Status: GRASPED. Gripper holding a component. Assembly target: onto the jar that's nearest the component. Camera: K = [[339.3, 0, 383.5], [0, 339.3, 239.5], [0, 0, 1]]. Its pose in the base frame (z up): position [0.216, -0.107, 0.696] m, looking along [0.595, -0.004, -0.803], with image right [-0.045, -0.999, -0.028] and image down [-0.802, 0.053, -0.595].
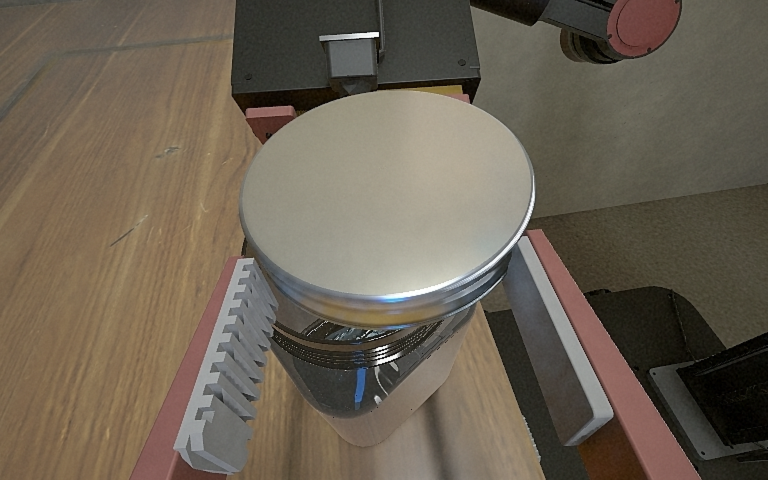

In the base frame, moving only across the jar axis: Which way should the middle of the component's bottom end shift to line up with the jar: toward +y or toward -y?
+y
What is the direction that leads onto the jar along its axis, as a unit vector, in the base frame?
[0.00, 0.00, -1.00]
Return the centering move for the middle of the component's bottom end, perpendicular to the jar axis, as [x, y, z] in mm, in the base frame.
[-0.8, 13.9, 0.0]
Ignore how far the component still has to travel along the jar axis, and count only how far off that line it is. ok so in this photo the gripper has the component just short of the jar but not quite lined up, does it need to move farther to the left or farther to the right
farther to the left
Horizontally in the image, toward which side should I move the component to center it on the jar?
The left.
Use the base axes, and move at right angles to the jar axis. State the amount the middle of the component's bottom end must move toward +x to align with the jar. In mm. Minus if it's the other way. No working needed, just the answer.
-0.8
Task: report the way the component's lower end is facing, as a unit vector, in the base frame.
[0.00, -0.05, -1.00]
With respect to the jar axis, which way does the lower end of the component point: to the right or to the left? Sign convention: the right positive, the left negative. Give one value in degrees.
3
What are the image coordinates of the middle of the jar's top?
(350, 238)
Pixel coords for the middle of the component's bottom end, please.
(388, 206)
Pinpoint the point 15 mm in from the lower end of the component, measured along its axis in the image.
(385, 170)
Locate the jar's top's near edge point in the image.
(356, 344)
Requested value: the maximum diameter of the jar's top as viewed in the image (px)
221 px
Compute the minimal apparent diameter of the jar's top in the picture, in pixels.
178 px
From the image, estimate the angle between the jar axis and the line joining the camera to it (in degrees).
37 degrees
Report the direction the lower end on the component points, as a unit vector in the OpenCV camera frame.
[0.08, 0.59, 0.80]
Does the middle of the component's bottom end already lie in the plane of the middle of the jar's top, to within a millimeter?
no
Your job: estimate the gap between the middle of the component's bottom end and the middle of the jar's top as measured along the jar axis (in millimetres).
14.8 mm
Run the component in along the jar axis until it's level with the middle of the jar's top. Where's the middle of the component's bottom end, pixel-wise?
(389, 234)
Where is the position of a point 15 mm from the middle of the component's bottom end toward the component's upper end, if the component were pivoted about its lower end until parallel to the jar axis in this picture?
(387, 170)
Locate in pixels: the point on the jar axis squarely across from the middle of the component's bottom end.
(345, 210)
